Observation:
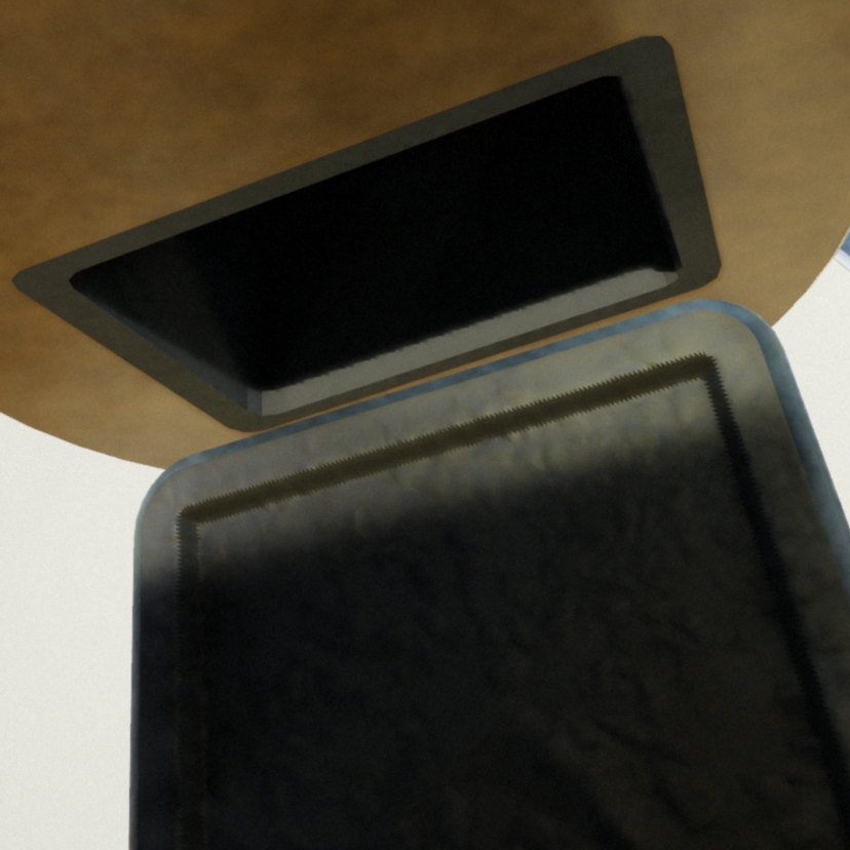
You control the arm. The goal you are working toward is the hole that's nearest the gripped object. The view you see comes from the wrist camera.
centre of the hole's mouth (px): (404, 279)
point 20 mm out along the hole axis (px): (425, 462)
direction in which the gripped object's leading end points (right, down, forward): [-0.19, -0.87, 0.45]
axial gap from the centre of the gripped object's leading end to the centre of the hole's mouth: 1.76 cm
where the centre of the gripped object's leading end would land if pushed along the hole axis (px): (460, 270)
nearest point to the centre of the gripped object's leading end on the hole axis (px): (422, 437)
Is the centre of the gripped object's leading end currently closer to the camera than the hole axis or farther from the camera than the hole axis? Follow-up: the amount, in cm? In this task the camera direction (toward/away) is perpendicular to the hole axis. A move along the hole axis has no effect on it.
closer, 0.02 cm
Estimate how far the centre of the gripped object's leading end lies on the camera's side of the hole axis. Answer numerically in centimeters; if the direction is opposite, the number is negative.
0.02
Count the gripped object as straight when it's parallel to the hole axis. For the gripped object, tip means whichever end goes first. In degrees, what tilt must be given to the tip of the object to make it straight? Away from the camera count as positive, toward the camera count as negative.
+7.0°
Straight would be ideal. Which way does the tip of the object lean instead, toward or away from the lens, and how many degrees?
Toward the lens, 7.0°
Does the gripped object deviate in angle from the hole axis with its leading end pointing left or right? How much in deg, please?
left, 1.5°
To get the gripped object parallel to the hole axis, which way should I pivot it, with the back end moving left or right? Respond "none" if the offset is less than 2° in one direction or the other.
none
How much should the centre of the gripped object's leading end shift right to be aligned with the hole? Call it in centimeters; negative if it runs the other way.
-0.56
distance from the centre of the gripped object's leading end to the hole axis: 0.56 cm
